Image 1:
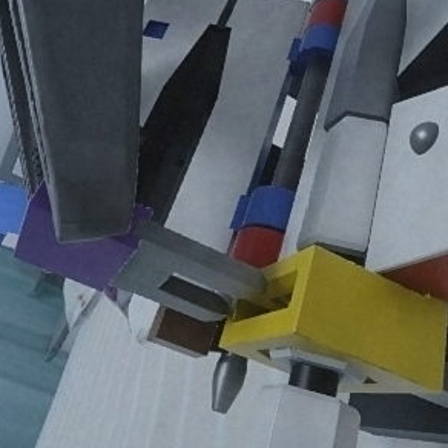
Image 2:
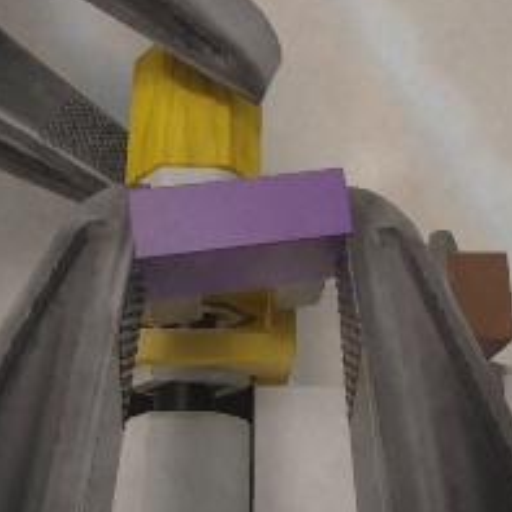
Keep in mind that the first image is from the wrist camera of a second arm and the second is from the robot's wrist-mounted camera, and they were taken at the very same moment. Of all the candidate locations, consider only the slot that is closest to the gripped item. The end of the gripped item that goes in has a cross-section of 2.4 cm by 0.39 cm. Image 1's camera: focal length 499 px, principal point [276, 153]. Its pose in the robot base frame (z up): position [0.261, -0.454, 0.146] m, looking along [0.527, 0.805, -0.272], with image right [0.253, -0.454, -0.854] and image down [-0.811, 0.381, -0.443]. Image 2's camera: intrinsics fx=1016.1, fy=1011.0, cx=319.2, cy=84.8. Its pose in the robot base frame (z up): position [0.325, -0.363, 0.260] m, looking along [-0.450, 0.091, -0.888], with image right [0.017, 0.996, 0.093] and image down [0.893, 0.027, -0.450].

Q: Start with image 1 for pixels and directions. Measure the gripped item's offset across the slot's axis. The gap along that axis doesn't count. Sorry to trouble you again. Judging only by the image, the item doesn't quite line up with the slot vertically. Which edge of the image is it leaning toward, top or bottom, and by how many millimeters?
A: Bottom, 2 mm
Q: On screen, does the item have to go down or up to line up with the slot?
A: Up
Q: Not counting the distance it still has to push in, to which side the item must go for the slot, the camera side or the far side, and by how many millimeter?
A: To the camera side, 7 mm.
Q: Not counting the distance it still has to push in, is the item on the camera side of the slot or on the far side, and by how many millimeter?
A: On the far side, 7 mm.
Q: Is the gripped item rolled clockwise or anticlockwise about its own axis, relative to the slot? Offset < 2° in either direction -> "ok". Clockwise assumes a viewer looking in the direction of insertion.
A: Anticlockwise
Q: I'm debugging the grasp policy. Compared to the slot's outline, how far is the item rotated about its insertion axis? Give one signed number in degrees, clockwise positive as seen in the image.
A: -8°
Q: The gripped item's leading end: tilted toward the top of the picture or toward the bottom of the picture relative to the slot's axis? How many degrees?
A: 0°
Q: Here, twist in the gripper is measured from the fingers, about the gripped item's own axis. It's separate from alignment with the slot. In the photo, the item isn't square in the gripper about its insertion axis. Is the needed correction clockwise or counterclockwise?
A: Clockwise
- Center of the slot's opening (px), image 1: [261, 298]
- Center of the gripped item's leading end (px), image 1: [243, 303]
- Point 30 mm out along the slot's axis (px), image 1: [109, 234]
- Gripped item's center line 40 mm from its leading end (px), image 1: [44, 219]
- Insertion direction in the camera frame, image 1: [0.85, 0.44, 0.27]
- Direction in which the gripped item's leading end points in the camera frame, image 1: [0.85, 0.45, 0.27]
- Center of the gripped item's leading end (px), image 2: [233, 307]
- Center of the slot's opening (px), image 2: [186, 309]
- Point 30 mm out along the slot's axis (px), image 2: [180, 246]
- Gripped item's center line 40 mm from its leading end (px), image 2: [240, 218]
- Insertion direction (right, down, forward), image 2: [-0.09, 0.45, 0.89]
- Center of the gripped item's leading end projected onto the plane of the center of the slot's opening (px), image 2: [233, 309]
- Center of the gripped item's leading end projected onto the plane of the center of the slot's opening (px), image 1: [246, 304]
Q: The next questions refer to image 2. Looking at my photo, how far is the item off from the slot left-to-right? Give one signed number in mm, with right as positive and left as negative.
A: +7 mm
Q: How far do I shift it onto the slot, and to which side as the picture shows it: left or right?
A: 7 mm to the left
